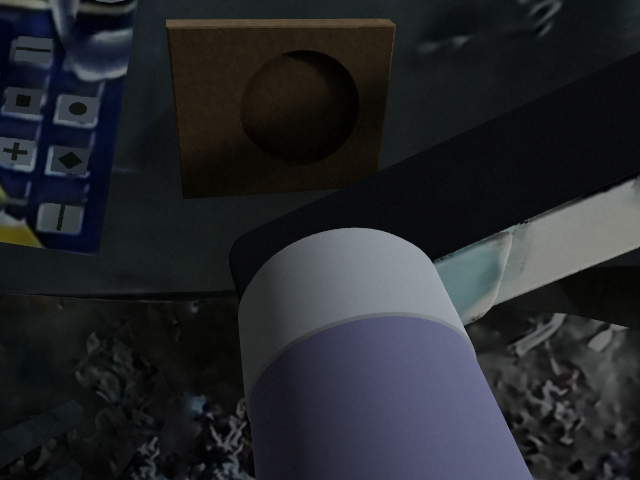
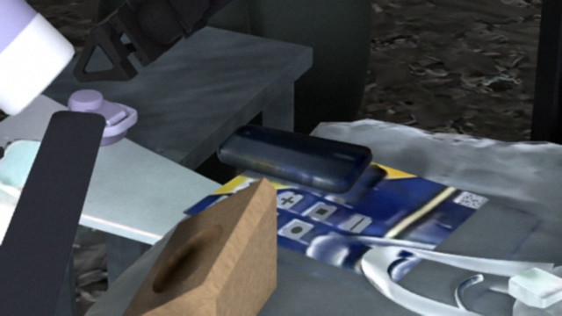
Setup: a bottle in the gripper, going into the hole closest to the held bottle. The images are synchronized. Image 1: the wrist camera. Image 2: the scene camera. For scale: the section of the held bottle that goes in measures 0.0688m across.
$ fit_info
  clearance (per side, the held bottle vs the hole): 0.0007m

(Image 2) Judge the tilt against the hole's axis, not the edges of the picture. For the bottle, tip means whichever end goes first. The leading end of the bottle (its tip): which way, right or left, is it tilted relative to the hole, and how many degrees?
Right, 3°
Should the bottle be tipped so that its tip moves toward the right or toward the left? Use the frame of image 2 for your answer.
Its tip should move toward the left.
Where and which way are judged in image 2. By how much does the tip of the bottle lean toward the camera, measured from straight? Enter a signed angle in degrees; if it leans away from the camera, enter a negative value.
5°
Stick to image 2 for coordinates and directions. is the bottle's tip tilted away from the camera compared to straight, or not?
no
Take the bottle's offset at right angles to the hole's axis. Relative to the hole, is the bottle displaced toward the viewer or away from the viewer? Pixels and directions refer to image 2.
Away from the viewer
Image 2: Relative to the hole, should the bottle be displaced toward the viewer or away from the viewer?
Toward the viewer
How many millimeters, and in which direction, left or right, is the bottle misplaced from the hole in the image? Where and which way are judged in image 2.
13.5 mm, right
